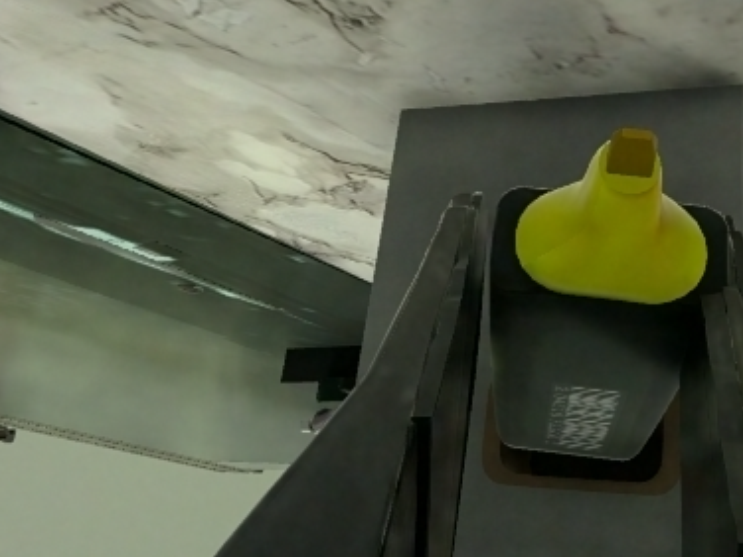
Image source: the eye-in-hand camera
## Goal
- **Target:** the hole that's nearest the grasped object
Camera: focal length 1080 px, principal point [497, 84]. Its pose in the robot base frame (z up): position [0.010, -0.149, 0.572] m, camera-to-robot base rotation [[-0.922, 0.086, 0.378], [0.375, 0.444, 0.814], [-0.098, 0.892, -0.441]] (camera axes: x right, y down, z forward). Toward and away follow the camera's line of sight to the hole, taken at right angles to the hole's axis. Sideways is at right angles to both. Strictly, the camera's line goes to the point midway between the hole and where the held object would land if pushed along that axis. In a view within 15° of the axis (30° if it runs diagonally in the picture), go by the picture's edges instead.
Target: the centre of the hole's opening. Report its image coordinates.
[580, 427]
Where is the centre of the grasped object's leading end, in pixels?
[569, 421]
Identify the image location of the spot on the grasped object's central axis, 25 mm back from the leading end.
[580, 376]
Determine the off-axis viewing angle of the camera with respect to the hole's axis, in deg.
21
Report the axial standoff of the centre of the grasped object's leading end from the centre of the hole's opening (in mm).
6
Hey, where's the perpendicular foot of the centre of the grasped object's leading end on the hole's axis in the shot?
[569, 421]
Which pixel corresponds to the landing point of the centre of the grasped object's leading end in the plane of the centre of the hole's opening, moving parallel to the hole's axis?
[580, 427]
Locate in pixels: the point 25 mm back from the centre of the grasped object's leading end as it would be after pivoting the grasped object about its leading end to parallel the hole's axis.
[517, 390]
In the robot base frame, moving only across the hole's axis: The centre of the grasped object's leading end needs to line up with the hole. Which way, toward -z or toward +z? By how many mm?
0 mm
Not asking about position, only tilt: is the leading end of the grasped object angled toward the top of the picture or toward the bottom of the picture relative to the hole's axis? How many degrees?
15° down
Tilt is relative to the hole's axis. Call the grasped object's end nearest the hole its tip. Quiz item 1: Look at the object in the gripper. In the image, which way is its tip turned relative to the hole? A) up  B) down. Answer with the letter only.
B
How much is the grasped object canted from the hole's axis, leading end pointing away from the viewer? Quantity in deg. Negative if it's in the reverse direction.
+17
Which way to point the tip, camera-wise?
Toward the camera.
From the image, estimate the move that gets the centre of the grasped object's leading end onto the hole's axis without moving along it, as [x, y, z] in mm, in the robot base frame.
[0.0, 0.0, 0.1]
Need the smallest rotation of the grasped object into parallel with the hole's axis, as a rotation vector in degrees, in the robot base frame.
[-7, 0, 22]
